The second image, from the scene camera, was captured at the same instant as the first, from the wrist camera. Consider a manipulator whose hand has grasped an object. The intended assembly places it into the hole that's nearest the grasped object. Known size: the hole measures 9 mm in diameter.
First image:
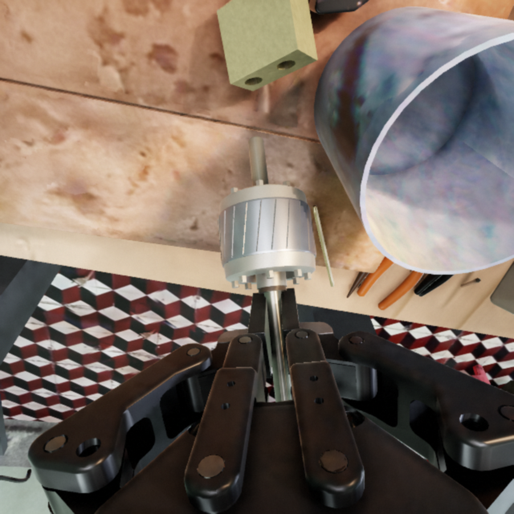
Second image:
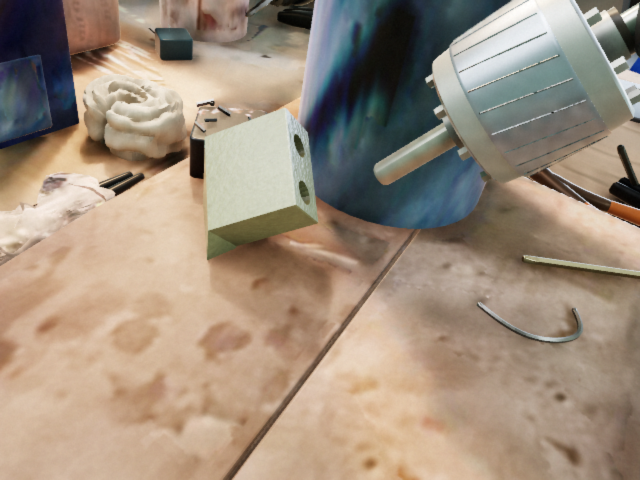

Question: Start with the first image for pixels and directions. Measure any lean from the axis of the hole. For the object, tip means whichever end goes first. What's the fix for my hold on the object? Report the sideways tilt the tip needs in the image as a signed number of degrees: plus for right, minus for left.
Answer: -3°

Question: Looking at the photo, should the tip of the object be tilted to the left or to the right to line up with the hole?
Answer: To the left.

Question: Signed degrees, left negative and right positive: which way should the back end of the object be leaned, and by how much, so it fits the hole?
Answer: +3°

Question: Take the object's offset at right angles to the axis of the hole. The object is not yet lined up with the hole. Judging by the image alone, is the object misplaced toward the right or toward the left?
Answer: Toward the left

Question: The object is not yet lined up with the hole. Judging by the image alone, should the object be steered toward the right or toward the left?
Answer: Toward the right

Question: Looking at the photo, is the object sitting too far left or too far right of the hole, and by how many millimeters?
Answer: Too far left, 4.2 mm

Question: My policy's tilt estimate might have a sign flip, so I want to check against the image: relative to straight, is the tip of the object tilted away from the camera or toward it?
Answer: The tip is tilted away from the camera.

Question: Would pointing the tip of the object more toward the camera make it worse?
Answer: No
